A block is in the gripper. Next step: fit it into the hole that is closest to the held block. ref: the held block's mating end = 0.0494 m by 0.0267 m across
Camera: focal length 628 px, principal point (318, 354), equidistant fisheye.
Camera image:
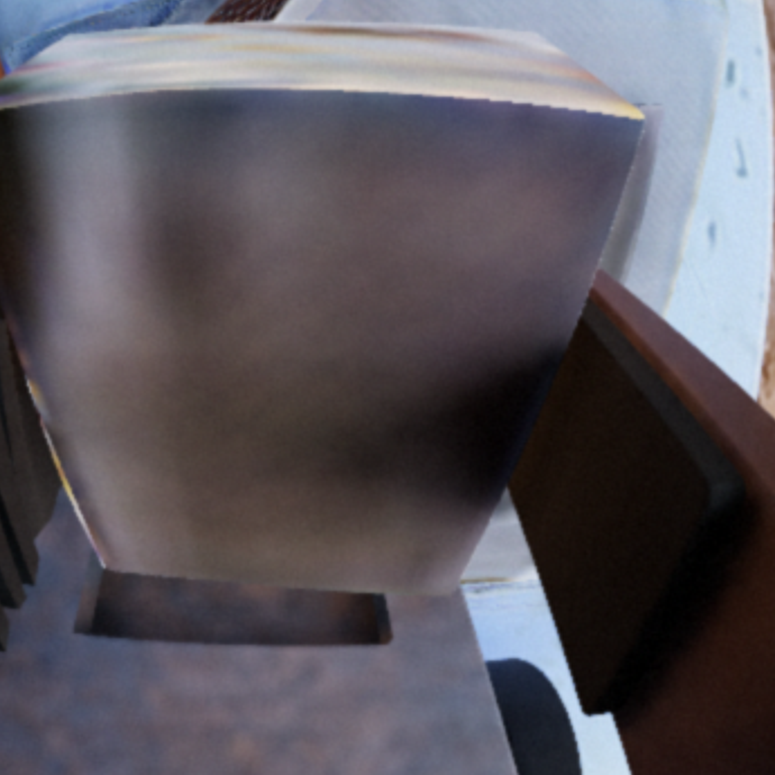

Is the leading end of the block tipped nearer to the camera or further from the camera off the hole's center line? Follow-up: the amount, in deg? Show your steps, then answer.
If it were straight, the block would be seen about 45° from end-on
It's seen about 34° from end-on
Its back end leans 45 - 34 = 11° nearer to the camera, so its leading end points further from the camera
Final answer: 11 degrees further
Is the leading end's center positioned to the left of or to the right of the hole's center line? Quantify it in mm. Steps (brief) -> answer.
Leading end at (284, 518), hole at (232, 576)
Gap along the axis ≈ 22.9 mm
Pushed straight in, it lands at (280, 609)
Its miss has a component of 47.7 px to the right
Scale that way ≈ 5.65 px/mm
Offset = 47.7 / 5.65 = 8.4 mm
Final answer: 8.4 mm right
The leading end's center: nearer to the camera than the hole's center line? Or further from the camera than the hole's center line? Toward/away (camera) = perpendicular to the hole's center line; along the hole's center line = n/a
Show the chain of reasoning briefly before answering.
Leading end at (284, 518), hole at (232, 576)
Gap along the axis ≈ 22.9 mm
Pushed straight in, it lands at (280, 609)
Its miss has a component of 32.7 px nearer to the camera
Scale that way ≈ 4.36 px/mm
Offset = 32.7 / 4.36 = 7.5 mm
Final answer: nearer
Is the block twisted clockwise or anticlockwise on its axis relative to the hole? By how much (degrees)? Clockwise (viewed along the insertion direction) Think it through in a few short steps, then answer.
Across its leading end, its midline runs from (124, 508) to (445, 521)
Matched to the hole, that would run from (123, 518) to (443, 511)
So it's rolled about 4° clockwise
Final answer: 4 degrees clockwise
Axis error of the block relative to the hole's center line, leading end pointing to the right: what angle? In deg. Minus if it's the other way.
2
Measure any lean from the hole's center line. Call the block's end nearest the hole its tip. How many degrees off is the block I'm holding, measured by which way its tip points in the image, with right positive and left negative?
2°
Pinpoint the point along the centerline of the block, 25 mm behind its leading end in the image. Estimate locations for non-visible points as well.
(285, 401)
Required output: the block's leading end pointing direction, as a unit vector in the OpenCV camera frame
[-0.05, 0.75, 0.66]
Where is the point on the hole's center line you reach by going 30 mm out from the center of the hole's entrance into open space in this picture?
(228, 449)
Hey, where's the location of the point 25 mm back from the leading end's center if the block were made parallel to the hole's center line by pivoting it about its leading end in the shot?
(290, 377)
